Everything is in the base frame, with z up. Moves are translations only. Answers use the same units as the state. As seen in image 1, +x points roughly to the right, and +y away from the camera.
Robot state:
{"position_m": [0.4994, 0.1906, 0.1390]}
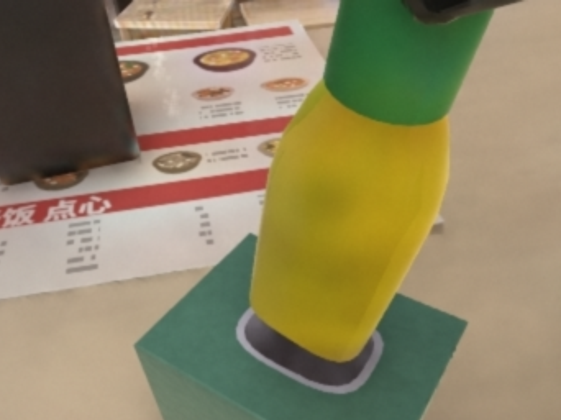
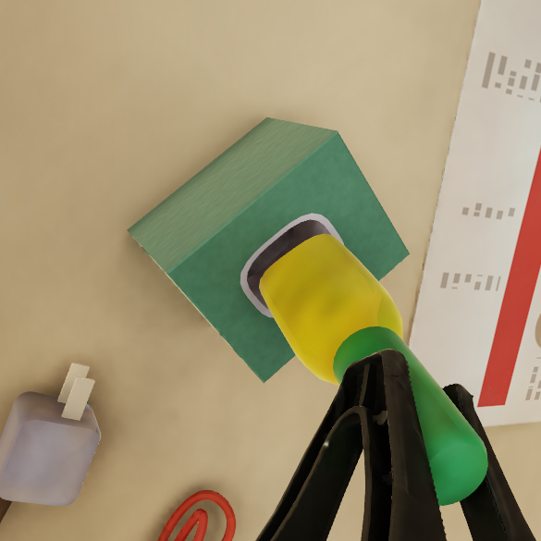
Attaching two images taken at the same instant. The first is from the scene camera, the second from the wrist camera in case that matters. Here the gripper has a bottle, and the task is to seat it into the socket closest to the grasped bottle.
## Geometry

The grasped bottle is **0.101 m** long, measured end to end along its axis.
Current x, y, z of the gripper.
[0.4994, 0.1906, 0.1390]
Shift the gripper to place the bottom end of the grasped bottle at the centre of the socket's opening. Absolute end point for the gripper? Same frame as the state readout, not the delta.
[0.4993, 0.1910, 0.1307]
